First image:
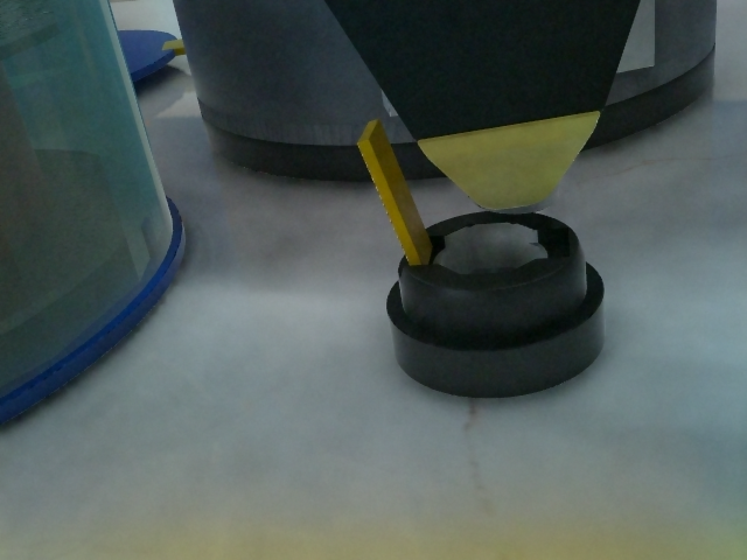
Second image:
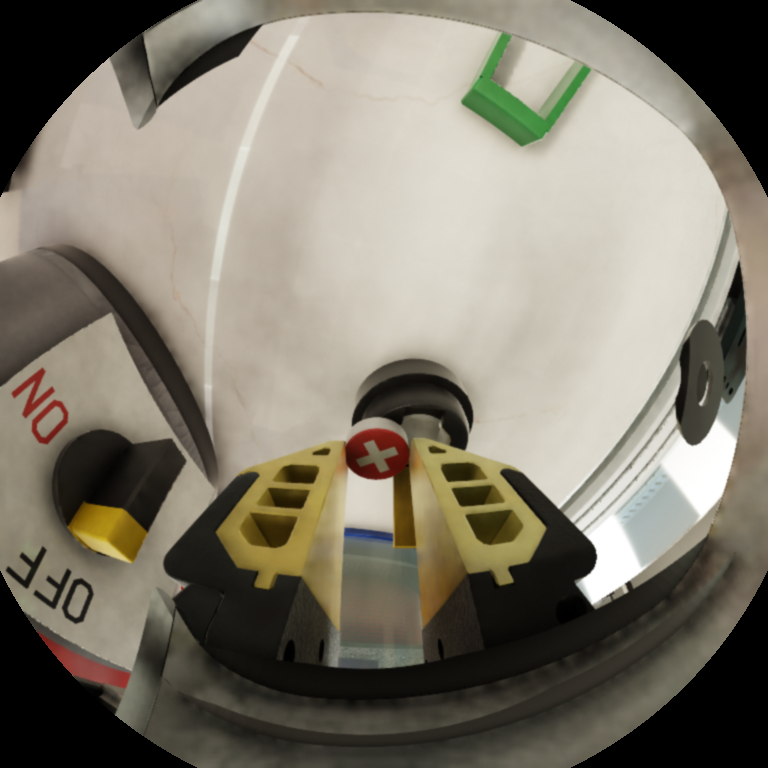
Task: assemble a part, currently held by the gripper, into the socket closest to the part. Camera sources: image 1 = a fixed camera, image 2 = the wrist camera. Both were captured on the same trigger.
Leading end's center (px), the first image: (513, 195)
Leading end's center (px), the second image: (376, 442)
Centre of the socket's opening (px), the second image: (417, 443)
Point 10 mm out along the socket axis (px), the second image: (420, 462)
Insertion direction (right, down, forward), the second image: [-0.02, -0.51, 0.86]
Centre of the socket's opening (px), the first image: (496, 245)
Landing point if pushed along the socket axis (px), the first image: (514, 215)
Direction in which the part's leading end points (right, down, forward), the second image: [-0.03, -0.43, 0.90]
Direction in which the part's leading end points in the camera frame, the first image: [0.06, 0.87, 0.48]
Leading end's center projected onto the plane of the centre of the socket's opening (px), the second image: (376, 433)
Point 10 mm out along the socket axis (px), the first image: (492, 206)
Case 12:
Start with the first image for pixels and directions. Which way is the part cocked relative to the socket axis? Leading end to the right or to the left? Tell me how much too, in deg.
Left, 5°
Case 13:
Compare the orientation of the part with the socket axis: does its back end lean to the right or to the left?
Right
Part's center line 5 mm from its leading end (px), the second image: (376, 451)
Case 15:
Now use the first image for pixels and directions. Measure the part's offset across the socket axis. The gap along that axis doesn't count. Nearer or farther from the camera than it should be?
farther
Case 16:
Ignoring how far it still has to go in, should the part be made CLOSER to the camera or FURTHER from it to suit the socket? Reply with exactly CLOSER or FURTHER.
CLOSER
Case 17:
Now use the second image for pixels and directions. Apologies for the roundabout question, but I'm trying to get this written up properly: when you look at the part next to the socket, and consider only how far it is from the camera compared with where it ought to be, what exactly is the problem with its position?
It's too close to the camera
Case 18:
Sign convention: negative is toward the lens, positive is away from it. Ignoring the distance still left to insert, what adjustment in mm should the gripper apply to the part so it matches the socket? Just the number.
7.1
